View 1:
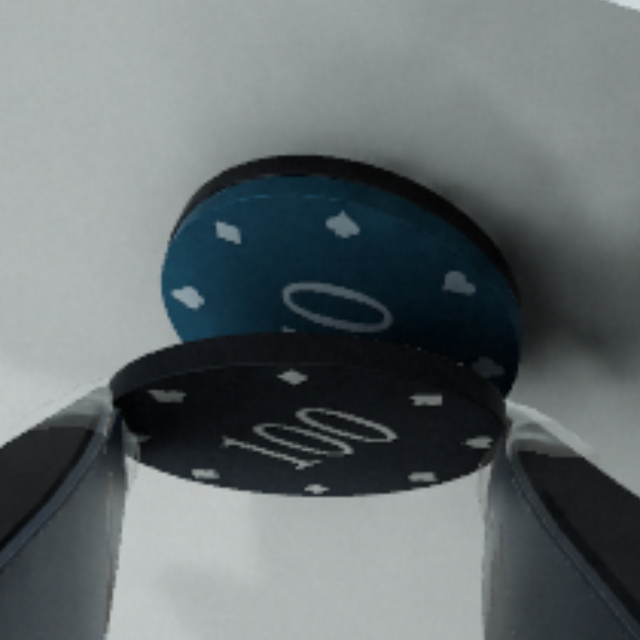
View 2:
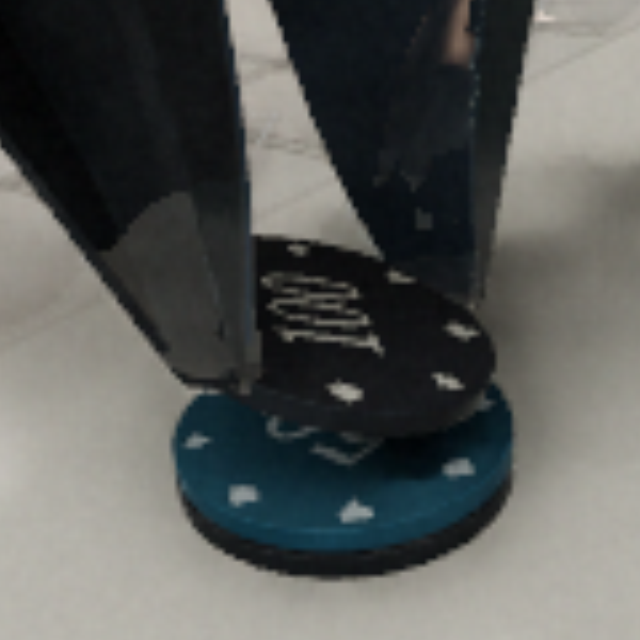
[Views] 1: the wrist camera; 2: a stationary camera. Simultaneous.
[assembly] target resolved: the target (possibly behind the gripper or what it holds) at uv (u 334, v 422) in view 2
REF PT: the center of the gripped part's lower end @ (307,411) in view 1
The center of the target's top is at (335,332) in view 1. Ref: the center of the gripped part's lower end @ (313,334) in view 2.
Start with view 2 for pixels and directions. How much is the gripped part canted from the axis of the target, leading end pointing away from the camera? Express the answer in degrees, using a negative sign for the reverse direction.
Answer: 0
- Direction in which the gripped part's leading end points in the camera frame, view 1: [0.02, -0.89, 0.45]
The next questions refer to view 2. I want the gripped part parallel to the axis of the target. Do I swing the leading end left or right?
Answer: Right
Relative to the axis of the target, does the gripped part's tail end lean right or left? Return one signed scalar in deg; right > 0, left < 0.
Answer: 20
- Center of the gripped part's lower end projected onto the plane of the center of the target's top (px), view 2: (325,417)
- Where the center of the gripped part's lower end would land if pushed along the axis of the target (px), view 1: (339,324)
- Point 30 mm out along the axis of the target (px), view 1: (244,587)
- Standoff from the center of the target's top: 11 mm
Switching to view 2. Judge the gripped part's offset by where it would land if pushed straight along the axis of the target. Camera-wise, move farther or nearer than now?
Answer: Nearer
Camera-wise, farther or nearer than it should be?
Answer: Farther
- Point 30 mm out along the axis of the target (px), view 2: (302,185)
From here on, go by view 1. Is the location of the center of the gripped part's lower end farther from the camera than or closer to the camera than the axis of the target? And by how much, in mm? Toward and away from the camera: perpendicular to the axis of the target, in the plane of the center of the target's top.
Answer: Closer, 2 mm
